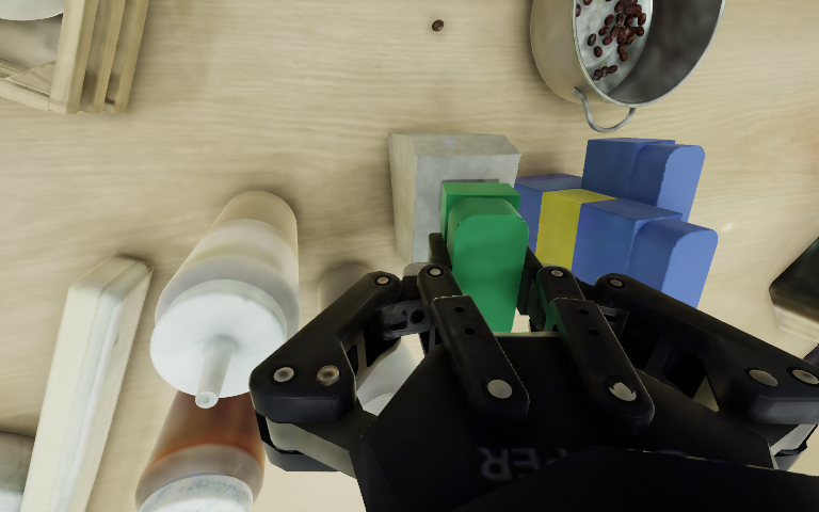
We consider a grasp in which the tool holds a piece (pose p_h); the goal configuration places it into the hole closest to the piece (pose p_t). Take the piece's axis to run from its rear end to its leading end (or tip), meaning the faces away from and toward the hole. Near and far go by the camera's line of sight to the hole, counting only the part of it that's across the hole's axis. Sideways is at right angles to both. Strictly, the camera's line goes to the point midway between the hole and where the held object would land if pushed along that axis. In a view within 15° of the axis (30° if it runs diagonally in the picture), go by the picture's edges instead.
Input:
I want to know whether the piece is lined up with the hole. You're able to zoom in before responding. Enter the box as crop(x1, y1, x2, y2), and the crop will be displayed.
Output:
crop(310, 60, 640, 390)
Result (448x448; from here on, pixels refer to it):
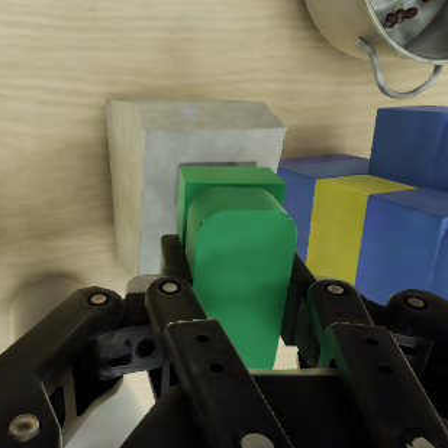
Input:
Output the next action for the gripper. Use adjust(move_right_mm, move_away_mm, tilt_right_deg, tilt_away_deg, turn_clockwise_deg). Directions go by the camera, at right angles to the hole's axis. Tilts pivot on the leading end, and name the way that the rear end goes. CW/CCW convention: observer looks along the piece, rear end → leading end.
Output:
adjust(-0.2, 15.0, 1, 13, 0)
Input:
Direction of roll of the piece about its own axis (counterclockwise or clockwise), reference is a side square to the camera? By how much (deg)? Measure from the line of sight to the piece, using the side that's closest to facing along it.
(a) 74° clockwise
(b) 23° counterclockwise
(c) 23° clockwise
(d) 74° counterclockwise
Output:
c
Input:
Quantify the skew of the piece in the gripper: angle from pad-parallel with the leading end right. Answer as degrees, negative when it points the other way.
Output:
0
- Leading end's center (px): x=217, y=250
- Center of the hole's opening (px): x=207, y=228
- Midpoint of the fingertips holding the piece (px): x=220, y=258
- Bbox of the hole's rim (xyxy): [166, 160, 257, 285]
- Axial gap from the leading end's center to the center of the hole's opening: 34.5 mm
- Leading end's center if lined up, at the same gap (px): x=227, y=277
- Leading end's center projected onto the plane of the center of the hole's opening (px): x=197, y=202
